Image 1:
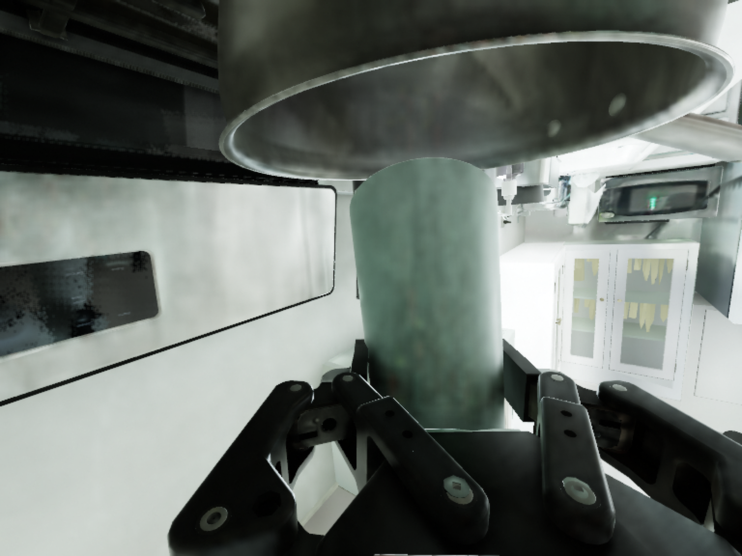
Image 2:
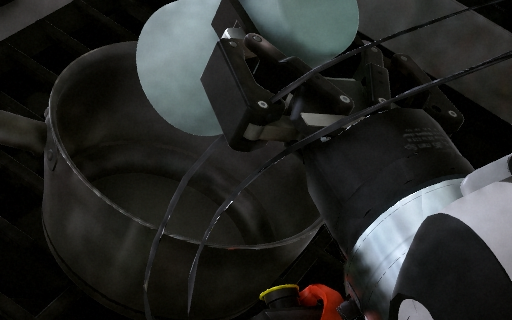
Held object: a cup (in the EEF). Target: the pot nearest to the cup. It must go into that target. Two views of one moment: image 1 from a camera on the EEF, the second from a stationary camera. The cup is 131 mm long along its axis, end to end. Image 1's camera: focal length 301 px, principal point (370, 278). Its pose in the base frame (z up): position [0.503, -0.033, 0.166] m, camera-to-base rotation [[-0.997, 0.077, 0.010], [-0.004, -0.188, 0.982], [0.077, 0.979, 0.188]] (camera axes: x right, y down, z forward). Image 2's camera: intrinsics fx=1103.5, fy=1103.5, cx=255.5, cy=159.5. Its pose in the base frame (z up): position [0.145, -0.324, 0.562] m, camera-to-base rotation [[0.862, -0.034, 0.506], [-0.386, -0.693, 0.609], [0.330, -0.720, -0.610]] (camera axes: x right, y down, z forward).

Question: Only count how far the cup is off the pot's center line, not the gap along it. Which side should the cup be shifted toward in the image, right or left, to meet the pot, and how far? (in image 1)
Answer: Right, 8 mm

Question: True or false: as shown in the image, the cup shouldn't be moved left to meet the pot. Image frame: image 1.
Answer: True

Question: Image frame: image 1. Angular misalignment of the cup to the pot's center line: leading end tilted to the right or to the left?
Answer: left

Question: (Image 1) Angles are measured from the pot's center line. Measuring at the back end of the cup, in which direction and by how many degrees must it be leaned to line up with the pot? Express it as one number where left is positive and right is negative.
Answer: +2°

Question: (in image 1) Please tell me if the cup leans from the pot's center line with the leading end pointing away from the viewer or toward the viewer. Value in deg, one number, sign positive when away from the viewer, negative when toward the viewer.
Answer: +35

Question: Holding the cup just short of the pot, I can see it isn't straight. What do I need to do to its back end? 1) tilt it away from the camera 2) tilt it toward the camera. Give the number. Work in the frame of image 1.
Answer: 1

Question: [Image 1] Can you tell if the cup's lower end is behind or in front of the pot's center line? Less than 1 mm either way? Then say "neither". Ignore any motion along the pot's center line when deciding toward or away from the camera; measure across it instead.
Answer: behind

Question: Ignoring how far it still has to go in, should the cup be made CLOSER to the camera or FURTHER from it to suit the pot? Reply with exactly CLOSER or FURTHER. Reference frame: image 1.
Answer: CLOSER
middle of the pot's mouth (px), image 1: (432, 151)
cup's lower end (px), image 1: (420, 211)
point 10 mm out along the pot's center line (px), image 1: (433, 172)
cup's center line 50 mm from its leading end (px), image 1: (426, 285)
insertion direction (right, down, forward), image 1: [-0.08, -0.98, -0.19]
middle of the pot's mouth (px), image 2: (200, 135)
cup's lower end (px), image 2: (198, 68)
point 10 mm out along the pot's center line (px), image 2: (204, 123)
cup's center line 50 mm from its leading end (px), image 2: (240, 46)
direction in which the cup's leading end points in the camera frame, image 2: [-0.55, 0.19, 0.81]
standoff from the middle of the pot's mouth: 29 mm
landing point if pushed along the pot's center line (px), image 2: (185, 102)
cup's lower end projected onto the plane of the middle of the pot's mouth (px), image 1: (418, 163)
